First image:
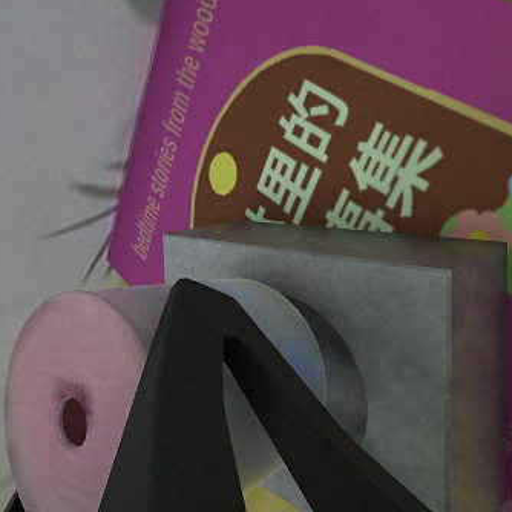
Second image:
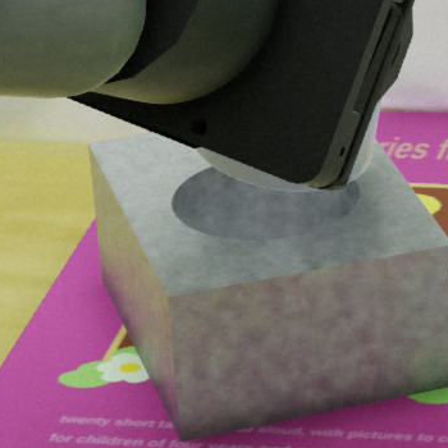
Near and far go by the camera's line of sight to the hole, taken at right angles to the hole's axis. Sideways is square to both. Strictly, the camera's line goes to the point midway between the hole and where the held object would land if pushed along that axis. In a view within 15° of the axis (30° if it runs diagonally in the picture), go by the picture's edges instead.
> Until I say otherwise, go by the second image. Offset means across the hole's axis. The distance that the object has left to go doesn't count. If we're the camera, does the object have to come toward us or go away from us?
toward us
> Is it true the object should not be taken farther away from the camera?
Yes
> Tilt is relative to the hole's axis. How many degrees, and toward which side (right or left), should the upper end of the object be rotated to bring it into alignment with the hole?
12° to the left
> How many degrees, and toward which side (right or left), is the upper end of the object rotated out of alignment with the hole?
12° to the right
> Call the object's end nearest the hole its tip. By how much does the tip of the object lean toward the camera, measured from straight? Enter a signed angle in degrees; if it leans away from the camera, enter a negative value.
-5°
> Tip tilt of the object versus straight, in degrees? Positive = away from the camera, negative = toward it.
+5°
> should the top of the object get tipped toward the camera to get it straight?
no
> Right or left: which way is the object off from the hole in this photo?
It's off to the right.
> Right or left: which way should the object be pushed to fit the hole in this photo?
It should be pushed to the left.
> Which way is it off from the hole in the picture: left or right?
Right
